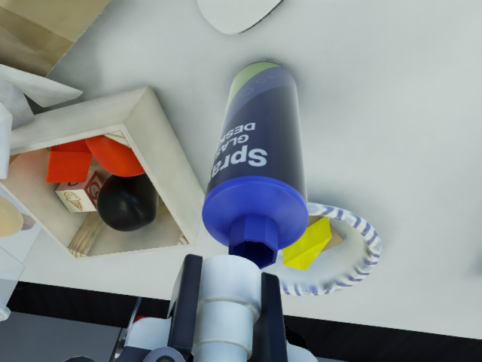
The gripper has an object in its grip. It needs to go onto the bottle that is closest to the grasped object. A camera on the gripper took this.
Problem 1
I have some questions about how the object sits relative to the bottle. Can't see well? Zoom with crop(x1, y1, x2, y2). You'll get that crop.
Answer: crop(130, 152, 340, 362)
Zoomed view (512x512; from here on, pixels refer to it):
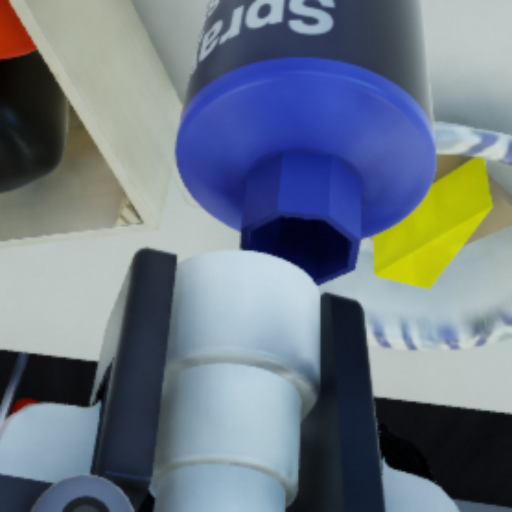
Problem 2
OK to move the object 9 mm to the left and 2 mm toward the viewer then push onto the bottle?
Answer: No. That move goes the wrong way. Swing the object's rear end 2 degrees to the left, pivoting on its leading end. Shift the object 9 mm to the right and 2 mm toward the viewer. Then push it straight on.
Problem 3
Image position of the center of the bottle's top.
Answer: (299, 250)
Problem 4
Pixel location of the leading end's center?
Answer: (239, 298)
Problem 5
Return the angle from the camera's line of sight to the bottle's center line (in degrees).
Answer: 54
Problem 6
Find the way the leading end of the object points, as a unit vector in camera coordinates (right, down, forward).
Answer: [0.04, -0.65, 0.76]
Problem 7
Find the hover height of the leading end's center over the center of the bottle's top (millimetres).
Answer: 10
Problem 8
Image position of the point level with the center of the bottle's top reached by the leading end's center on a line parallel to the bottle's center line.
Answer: (245, 251)
